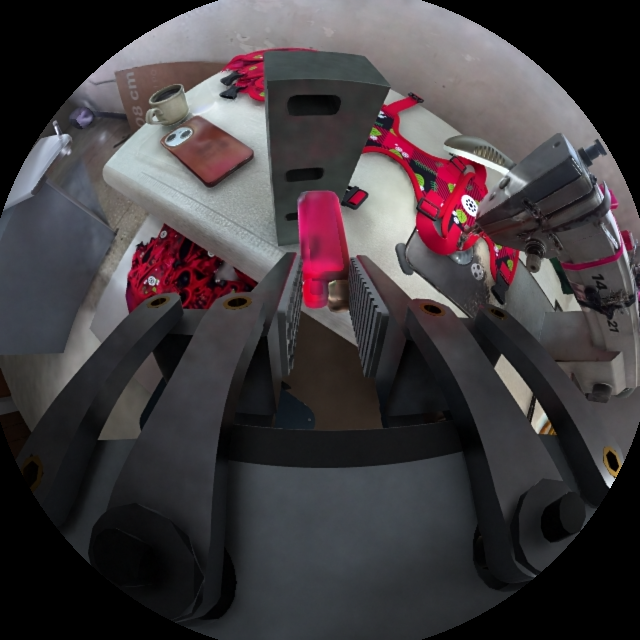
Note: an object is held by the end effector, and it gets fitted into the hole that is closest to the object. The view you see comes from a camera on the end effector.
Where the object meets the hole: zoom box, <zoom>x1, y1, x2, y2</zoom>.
<zoom>210, 100, 460, 350</zoom>
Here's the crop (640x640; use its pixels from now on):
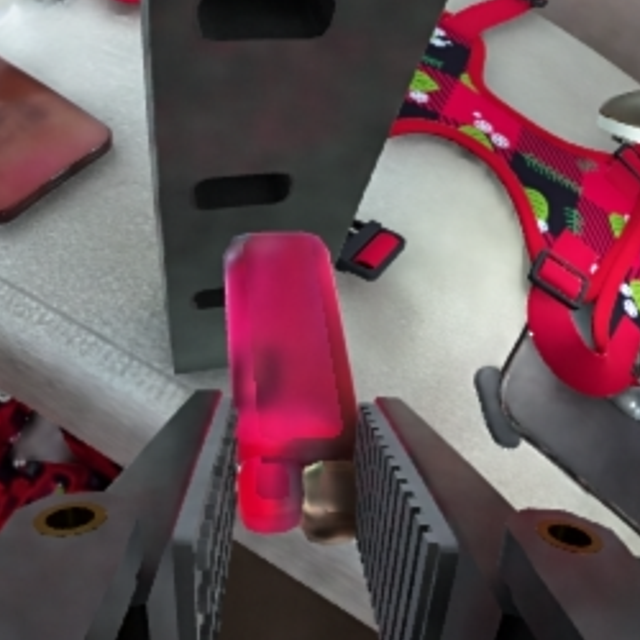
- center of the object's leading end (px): (274, 244)
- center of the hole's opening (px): (242, 191)
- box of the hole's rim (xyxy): [193, 172, 291, 209]
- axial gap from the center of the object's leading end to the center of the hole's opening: 20.9 mm
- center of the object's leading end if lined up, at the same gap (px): (256, 254)
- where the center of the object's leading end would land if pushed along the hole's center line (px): (258, 181)
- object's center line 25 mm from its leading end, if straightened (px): (295, 334)

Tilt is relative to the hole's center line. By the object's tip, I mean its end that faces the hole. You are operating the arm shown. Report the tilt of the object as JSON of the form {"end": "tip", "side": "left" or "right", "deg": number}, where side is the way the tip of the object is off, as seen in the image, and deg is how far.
{"end": "tip", "side": "right", "deg": 4.3}

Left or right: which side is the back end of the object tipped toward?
Left

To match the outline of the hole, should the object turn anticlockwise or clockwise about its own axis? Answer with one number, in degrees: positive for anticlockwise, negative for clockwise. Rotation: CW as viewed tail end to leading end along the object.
-2.5

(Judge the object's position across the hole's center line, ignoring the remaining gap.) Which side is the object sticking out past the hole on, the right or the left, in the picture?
right

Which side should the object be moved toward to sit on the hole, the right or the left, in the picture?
left

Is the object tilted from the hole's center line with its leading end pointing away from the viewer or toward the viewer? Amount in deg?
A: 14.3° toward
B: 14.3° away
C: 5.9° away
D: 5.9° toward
B

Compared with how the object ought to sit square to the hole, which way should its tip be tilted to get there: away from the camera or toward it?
Toward it

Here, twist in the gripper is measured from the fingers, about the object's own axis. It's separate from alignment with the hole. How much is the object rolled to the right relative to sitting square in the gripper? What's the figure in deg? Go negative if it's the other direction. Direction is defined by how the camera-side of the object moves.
+1.2

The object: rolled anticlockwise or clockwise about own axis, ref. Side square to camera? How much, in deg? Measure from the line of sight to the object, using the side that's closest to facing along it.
7.7° clockwise
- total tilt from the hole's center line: 14.9°
